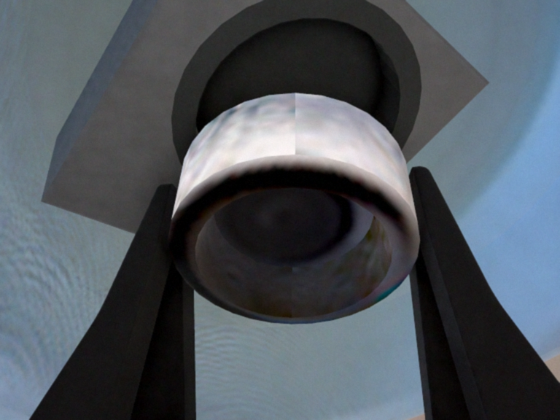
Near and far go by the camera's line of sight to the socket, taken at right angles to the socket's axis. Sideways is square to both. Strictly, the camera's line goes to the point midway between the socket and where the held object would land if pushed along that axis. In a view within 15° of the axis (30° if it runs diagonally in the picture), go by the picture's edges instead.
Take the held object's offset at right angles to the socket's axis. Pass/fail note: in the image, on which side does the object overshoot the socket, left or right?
Left
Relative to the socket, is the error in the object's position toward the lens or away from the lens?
Away from the lens
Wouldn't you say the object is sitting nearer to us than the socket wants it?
No
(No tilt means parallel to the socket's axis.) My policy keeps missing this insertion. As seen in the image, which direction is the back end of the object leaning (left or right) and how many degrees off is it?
Left, 13.6 degrees
